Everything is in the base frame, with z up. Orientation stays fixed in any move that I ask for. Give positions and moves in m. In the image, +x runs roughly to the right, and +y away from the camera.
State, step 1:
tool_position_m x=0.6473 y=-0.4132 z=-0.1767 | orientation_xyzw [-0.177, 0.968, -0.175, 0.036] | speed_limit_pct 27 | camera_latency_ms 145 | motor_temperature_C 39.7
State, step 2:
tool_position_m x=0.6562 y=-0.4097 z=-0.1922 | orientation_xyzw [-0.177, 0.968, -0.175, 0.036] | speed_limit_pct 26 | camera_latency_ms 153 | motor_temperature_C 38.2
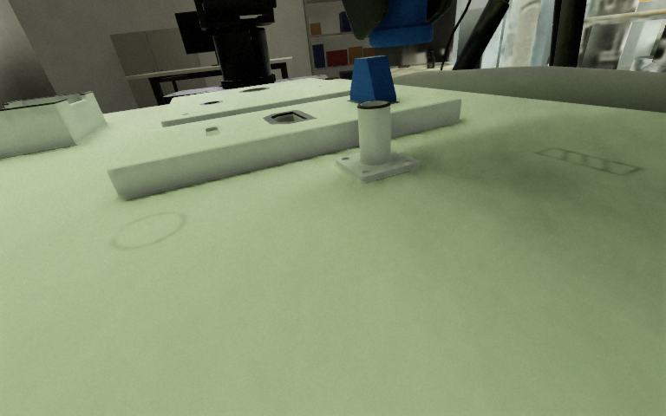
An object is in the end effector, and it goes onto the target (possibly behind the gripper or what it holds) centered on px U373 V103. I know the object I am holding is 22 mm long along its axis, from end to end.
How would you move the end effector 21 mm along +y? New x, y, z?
x=0.6562 y=-0.3887 z=-0.1922
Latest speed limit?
26%
